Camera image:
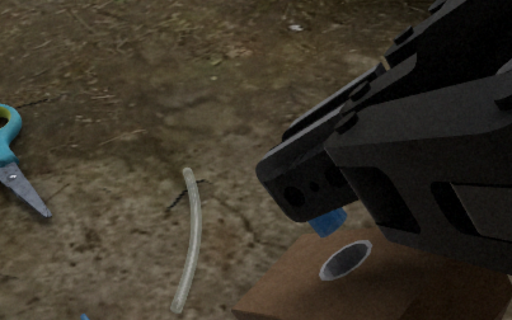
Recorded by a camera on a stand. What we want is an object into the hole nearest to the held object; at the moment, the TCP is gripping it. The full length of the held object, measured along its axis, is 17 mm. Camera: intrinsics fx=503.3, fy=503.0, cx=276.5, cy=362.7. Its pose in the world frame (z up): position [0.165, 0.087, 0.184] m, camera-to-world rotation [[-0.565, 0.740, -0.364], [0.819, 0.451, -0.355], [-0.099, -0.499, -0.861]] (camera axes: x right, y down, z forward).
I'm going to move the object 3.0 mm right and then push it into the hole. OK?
No. That move goes the wrong way. Swing the object's tail end 6° right and 5° to the near side, pivoting on its leading end. Move the object 3.0 mm left. Then push it straight in.
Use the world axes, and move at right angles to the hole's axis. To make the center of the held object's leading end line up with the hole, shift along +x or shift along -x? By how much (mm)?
+x, 2.6 mm
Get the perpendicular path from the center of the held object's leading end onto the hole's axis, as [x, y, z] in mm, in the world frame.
[2.6, -1.3, -1.0]
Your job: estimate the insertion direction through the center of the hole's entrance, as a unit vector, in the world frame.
[0.00, 0.60, -0.80]
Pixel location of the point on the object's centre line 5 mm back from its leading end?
[324, 214]
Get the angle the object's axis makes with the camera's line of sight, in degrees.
75°
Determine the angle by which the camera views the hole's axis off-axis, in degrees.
66°
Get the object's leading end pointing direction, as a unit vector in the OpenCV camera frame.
[0.66, 0.65, 0.38]
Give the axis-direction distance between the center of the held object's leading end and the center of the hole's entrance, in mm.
12.0 mm
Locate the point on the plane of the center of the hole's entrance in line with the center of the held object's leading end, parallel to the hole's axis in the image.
[352, 254]
